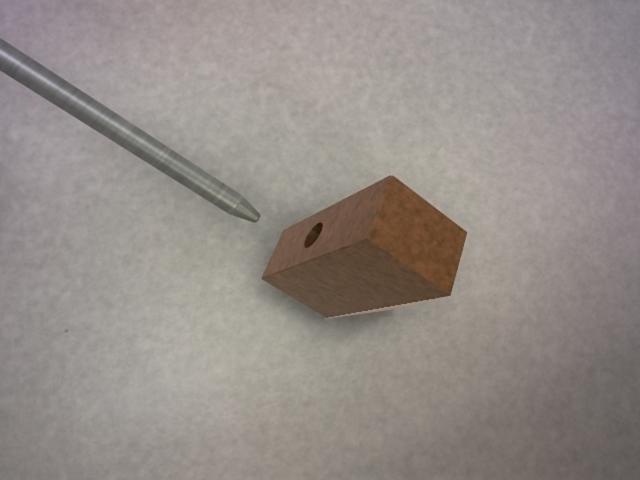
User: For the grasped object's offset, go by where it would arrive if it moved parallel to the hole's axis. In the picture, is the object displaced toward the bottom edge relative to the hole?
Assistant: Yes
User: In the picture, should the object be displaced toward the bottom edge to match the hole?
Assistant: No
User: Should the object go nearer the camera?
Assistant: No
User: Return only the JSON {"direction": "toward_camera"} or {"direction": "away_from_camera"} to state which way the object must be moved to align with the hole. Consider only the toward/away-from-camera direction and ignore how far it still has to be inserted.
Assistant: {"direction": "away_from_camera"}
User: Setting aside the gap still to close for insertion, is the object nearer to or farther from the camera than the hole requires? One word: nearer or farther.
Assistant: nearer
